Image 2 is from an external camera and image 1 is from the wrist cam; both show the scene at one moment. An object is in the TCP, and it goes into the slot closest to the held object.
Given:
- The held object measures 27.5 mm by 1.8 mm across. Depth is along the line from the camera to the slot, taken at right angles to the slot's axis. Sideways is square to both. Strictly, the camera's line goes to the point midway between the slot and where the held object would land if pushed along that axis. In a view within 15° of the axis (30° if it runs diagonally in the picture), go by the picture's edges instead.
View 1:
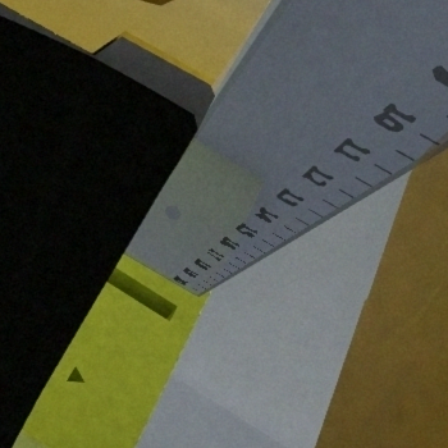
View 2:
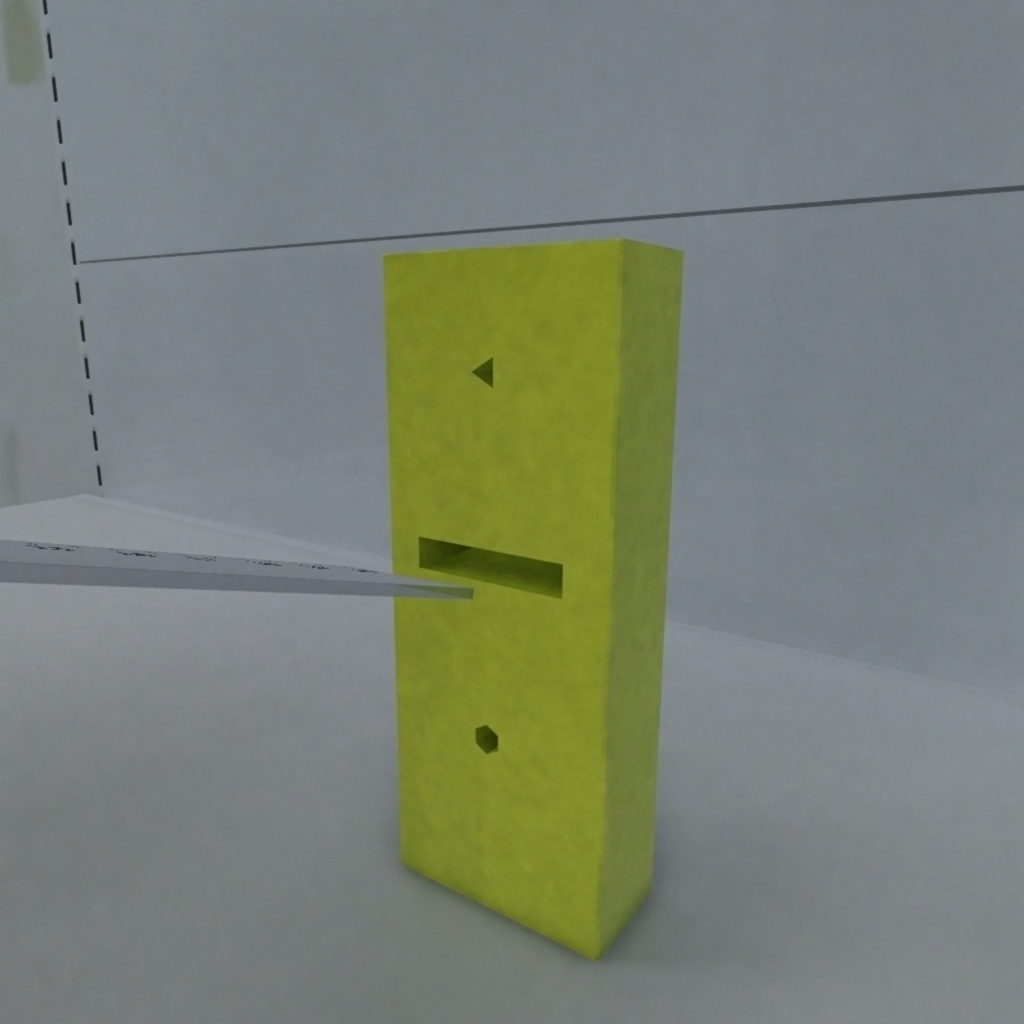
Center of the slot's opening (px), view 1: (129, 286)
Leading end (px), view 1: (158, 270)
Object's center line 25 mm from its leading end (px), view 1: (181, 248)
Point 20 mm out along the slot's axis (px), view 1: (151, 254)
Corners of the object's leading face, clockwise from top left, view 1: (118, 244), (201, 292), (198, 297), (115, 249)
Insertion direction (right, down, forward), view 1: [-0.26, 0.52, 0.81]
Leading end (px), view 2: (410, 582)
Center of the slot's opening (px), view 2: (486, 566)
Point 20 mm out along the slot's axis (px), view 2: (412, 595)
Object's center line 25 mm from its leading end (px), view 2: (292, 575)
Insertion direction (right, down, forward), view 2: [0.56, -0.18, 0.80]
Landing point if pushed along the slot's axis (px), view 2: (467, 560)
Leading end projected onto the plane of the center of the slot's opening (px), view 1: (141, 294)
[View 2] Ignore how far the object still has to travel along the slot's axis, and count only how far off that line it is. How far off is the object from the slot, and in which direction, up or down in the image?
2 mm up
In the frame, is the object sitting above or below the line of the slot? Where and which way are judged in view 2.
Above
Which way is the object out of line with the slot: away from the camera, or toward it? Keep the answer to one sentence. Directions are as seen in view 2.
It is out of line away from the camera.
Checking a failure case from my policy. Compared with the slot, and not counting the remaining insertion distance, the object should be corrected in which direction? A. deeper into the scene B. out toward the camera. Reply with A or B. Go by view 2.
B
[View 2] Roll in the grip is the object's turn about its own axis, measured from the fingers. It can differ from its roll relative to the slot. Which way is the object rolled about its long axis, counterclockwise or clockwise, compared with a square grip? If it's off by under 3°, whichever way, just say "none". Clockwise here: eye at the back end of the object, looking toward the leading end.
none
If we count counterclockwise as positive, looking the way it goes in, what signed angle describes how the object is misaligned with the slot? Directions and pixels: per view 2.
2.7°
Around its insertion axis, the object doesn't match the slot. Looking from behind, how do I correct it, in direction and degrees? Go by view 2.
Clockwise by 2.7°
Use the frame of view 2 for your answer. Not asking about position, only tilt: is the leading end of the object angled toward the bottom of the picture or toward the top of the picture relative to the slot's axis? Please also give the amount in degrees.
15.9° down
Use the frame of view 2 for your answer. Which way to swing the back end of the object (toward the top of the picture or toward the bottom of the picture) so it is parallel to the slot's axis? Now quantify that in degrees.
15.9° down
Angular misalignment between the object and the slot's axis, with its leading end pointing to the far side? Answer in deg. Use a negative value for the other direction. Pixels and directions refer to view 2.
6.4
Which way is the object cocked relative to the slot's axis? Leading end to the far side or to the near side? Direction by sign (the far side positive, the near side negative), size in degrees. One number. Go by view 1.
16.9
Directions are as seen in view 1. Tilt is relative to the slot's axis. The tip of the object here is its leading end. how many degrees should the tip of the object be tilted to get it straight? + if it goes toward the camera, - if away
+16.9°
